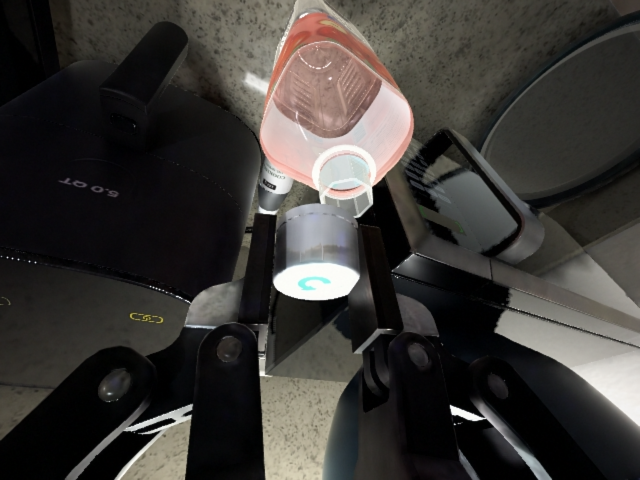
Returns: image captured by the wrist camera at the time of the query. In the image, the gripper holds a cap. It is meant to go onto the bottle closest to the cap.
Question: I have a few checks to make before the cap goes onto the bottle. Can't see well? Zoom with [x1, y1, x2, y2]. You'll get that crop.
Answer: [220, 110, 430, 320]
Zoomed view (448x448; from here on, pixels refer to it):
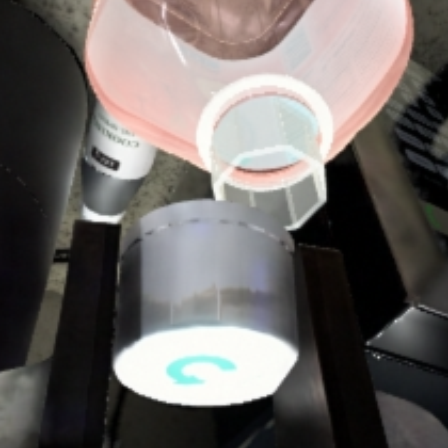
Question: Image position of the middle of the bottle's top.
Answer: (270, 193)
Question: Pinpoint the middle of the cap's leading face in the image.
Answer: (208, 255)
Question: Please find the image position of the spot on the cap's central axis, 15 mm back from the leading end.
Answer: (208, 328)
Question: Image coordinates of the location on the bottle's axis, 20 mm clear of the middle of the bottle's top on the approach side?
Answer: (282, 260)
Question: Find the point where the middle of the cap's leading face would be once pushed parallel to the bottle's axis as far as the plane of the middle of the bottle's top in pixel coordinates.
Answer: (203, 178)
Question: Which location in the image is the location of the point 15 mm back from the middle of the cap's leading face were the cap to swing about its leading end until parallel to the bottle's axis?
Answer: (212, 321)
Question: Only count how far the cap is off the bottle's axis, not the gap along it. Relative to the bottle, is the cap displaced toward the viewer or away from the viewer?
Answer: Toward the viewer
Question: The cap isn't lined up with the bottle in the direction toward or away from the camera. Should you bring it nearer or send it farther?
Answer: Farther
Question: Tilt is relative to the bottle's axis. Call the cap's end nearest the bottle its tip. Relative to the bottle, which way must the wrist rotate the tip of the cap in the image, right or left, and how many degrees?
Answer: Left, 3 degrees
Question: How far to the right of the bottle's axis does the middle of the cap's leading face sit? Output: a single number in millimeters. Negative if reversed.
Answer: -13.4
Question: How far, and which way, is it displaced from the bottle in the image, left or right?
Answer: 13.4 mm left
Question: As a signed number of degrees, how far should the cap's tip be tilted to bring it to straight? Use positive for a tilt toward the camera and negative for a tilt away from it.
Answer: -7°
